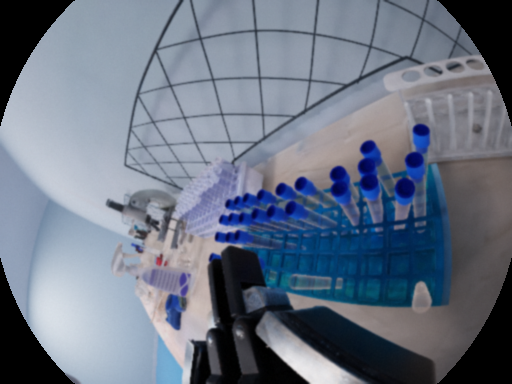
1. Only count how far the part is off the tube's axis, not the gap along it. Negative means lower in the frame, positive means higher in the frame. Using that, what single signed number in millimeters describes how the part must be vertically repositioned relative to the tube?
-9.1 mm

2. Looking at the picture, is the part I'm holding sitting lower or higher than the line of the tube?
higher

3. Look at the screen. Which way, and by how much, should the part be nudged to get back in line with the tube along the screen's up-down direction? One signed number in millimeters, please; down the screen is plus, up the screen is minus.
+9.1 mm

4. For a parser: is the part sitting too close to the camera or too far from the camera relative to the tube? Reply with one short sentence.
It is too far from the camera.

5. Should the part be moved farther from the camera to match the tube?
No

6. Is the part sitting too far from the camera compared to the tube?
Yes
